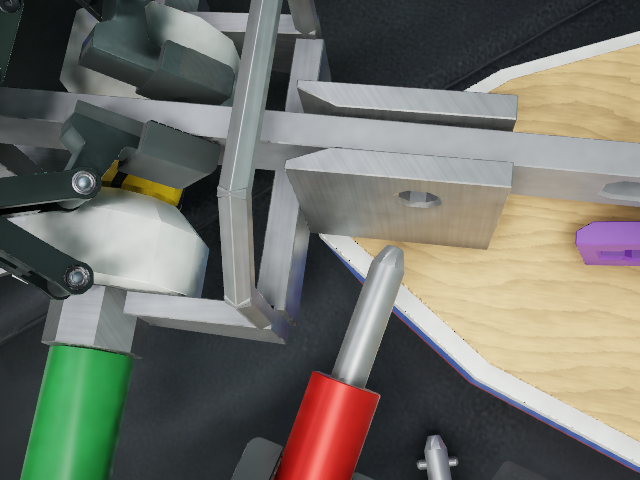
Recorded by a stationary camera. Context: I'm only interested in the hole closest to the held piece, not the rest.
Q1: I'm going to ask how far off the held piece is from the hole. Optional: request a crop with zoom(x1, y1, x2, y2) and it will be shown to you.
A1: zoom(270, 140, 480, 350)
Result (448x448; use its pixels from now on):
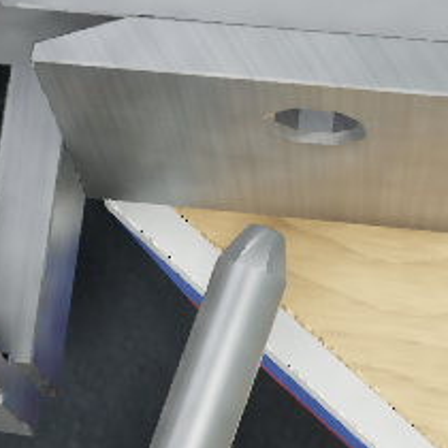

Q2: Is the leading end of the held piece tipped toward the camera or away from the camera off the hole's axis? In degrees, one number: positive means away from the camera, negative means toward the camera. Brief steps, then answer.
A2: If it were straight, the held piece would be seen about 75° from end-on
It's seen about 82° from end-on
Its rear end leans 82 - 75 = 7° away from the camera, so its leading end points toward the camera
Final answer: -7

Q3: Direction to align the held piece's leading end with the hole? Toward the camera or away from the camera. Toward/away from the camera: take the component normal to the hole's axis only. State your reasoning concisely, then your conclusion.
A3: Leading end at [267, 229], hole at [315, 126]
Gap along the axis ≈ 11.4 mm
Pushed straight in, it lands at [278, 132]
Its miss has a component of 9.6 px away from the camera
Scale that way ≈ 2.87 px/mm
Offset = 9.6 / 2.87 = 3.3 mm
Final answer: Toward

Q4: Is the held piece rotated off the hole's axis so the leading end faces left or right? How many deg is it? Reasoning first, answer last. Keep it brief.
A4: Leading end at [267, 229]
20 mm back along its center line: [206, 401]
If it were straight, that would be at [246, 408]
The difference has a component of 41.4 px left
At about 9.3 px/mm, that's 41.4 / 9.3 = 4.5 mm
Its rear end leans asin(4.5 / 20) = 13° that way, so its leading end points right
Final answer: 13° right
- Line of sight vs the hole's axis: 71°
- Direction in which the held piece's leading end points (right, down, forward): [0.34, -0.93, 0.12]
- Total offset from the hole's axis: 5.2 mm
